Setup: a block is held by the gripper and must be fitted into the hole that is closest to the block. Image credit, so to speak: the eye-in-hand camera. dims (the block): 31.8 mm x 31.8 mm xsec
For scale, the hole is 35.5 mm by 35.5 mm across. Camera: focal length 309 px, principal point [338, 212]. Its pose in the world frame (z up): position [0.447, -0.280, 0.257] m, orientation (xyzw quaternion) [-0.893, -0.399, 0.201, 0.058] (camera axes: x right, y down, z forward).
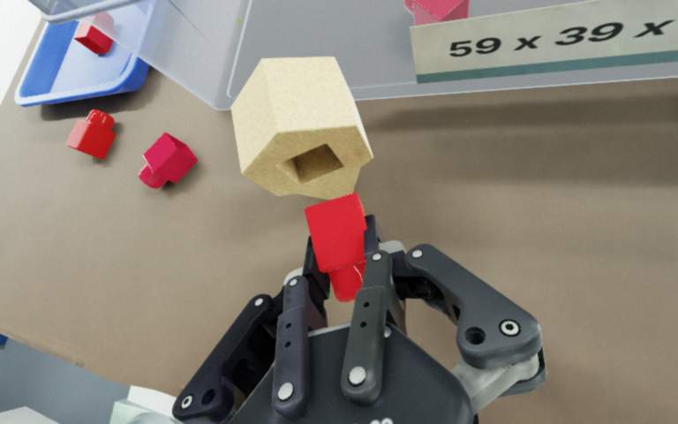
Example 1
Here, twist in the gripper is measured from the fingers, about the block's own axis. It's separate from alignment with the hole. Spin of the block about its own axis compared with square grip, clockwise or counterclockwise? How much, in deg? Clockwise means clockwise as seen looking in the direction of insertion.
7 deg clockwise
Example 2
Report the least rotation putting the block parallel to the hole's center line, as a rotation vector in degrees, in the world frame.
[-3, -6, 2]
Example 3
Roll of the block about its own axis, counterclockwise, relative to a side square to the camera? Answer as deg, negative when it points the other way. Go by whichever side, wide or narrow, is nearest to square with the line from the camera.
7
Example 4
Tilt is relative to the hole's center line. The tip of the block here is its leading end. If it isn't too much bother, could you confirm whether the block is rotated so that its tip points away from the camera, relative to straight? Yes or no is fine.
No
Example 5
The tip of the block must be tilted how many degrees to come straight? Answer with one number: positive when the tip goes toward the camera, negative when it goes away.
-7°
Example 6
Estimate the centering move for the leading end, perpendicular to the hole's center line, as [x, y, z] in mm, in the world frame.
[-3.2, -7.2, 0.8]
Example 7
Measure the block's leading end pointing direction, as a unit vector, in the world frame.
[-0.89, 0.43, 0.11]
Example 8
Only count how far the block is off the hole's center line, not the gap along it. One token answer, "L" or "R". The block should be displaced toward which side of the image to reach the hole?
L
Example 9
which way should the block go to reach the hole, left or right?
left
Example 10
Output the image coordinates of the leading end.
[334, 206]
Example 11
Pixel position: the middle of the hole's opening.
[311, 166]
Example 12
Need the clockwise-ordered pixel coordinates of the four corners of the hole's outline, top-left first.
[274, 165], [326, 142], [344, 166], [299, 184]
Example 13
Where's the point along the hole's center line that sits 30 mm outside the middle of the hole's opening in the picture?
[322, 207]
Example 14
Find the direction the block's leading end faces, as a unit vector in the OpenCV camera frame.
[-0.25, -0.94, 0.24]
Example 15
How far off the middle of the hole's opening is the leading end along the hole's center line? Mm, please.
32.0 mm
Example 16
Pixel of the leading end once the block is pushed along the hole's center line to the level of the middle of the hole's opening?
[322, 162]
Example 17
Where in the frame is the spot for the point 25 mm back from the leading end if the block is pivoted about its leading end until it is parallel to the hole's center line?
[345, 244]
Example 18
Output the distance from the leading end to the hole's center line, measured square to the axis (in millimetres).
7.9
